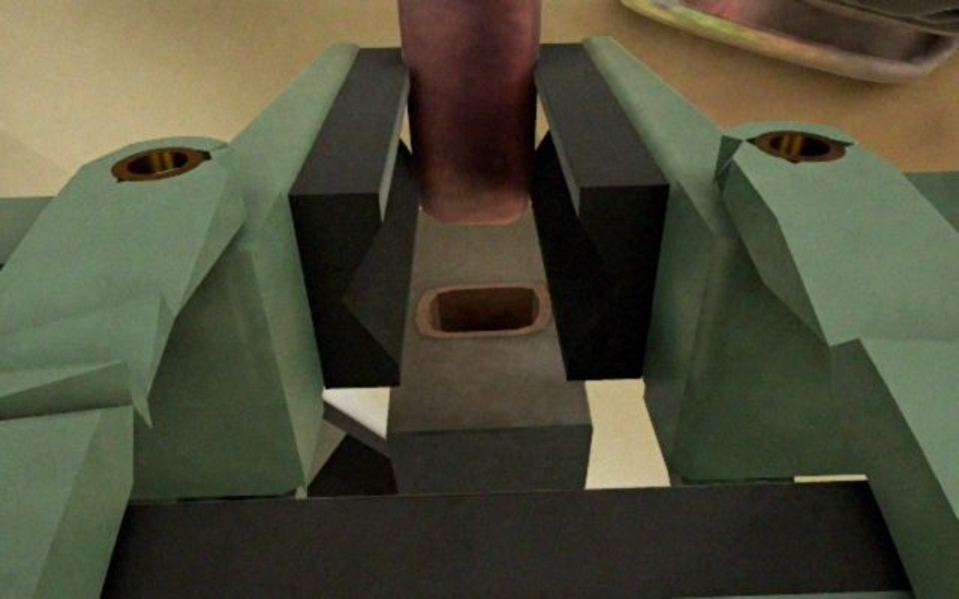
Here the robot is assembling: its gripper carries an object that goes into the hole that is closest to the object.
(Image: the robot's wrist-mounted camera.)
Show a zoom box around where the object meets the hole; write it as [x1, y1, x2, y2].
[220, 0, 810, 590]
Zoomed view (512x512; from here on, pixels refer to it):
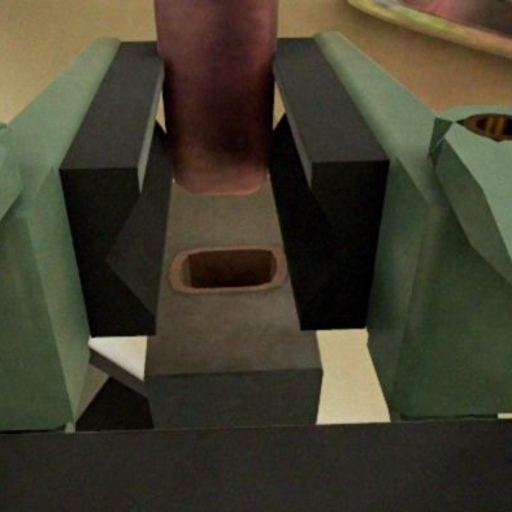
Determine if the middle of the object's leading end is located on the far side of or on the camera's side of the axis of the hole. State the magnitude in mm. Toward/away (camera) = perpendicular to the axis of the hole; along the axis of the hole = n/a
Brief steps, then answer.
Leading end at (223, 187), hole at (228, 268)
Gap along the axis ≈ 24.0 mm
Pushed straight in, it lands at (228, 276)
Its miss has a component of 8.5 px towards the camera
Scale that way ≈ 3.23 px/mm
Offset = 8.5 / 3.23 = 2.6 mm
Final answer: 2.6 mm to the camera's side
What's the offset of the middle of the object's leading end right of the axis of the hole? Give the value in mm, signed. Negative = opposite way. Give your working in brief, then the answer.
Leading end at (223, 187), hole at (228, 268)
Gap along the axis ≈ 24.0 mm
Pushed straight in, it lands at (228, 276)
Its miss has a component of 0.9 px left
Scale that way ≈ 4.57 px/mm
Offset = 0.9 / 4.57 = 0.2 mm
Final answer: -0.2
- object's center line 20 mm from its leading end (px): (220, 90)
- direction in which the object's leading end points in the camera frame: [0.02, 0.72, 0.70]
